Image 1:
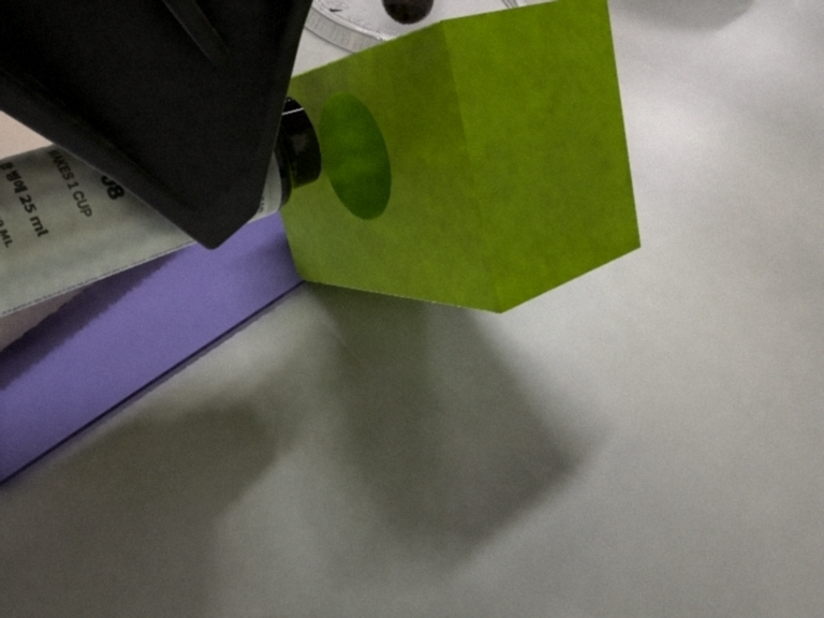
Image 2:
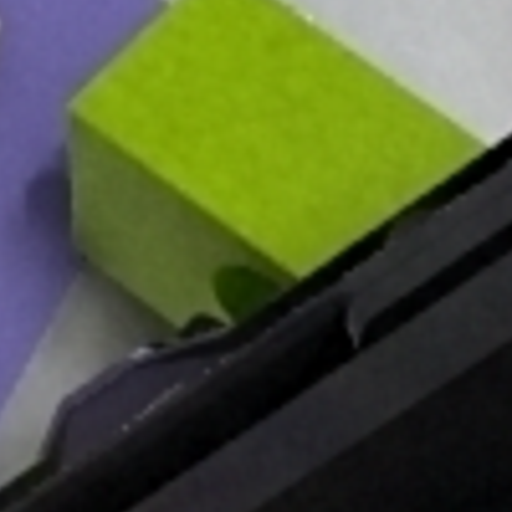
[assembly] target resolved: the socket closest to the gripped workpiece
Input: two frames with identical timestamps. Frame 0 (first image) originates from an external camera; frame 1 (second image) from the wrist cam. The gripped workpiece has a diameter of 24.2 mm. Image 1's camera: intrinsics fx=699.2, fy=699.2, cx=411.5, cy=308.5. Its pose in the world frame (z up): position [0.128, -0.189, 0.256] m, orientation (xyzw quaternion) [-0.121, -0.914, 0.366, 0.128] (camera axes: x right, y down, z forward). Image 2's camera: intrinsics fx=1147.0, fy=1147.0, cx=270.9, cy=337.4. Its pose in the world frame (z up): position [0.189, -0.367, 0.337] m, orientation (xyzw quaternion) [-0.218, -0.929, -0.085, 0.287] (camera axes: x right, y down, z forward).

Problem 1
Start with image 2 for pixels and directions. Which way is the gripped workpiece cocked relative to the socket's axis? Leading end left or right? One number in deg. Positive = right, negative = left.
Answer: 0
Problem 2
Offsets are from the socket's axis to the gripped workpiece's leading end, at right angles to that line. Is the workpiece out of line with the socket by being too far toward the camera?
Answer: Yes
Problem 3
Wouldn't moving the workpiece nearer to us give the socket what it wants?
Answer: No
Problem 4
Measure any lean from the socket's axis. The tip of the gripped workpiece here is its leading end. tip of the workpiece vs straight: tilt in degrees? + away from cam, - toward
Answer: -4°
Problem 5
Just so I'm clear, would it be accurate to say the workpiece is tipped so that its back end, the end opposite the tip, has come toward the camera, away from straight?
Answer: No
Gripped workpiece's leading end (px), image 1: [297, 140]
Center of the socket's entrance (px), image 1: [353, 158]
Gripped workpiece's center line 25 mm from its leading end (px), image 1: [183, 177]
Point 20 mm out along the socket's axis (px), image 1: [270, 181]
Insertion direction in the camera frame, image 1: [0.79, -0.34, 0.51]
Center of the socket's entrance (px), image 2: [273, 321]
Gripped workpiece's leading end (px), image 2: [233, 350]
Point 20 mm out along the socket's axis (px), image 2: [203, 404]
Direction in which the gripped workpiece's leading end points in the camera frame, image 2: [0.61, -0.72, 0.32]
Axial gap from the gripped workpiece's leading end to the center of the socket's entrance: 11.4 mm
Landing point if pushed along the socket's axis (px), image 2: [273, 303]
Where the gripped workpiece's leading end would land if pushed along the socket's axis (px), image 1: [343, 128]
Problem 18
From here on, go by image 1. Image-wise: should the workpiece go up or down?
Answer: Down
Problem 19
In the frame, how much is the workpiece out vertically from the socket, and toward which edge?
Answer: 6.5 mm, toward the top edge
